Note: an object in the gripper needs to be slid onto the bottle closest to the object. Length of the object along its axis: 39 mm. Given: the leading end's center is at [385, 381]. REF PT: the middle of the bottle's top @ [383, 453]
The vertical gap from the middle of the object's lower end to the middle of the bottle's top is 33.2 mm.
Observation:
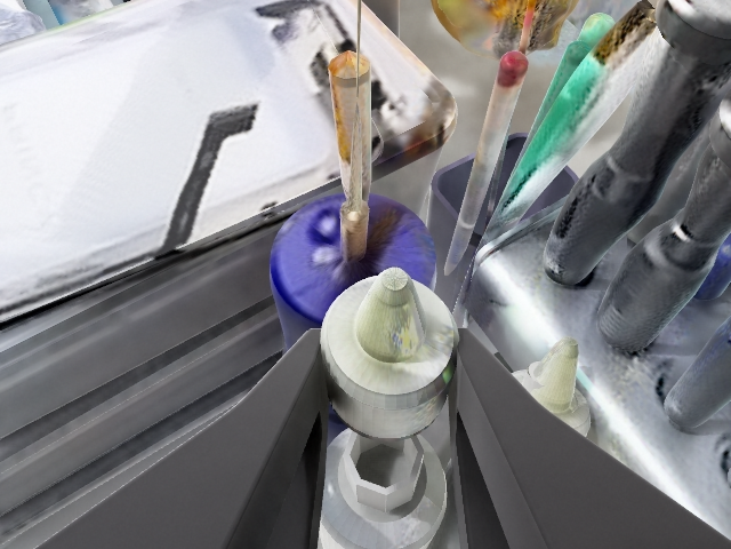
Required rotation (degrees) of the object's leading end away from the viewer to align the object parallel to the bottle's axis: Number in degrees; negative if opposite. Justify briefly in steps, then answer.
If it were straight, the object would be seen about 22° from end-on
It's seen about 21° from end-on
Its upper end leans 22 - 21 = 1° toward the viewer, so its leading end points away from the viewer
=> -1
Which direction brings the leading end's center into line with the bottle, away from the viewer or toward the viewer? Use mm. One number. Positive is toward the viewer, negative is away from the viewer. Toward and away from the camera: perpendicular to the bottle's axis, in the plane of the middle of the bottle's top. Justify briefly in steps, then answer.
Leading end at [385, 381], bottle at [383, 453]
Gap along the axis ≈ 33.2 mm
Pushed straight on, it lands at [384, 437]
Its miss has a component of 16.3 px away from the viewer
Scale that way ≈ 4.38 px/mm
Offset = 16.3 / 4.38 = 3.7 mm
=> 3.7
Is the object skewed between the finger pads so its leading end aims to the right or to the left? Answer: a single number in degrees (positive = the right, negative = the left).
-1
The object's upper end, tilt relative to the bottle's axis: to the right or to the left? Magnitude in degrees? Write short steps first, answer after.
Leading end at [385, 381]
30 mm back along its center line: [388, 306]
If it were straight, that would be at [388, 303]
The difference has a component of 0.1 px to the left
At about 6.87 px/mm, that's 0.1 / 6.87 = 0.0 mm
Its upper end leans asin(0.0 / 30) = 0° that way
=> 0 degrees
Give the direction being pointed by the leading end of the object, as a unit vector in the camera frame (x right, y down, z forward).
[0.02, 0.50, 0.86]
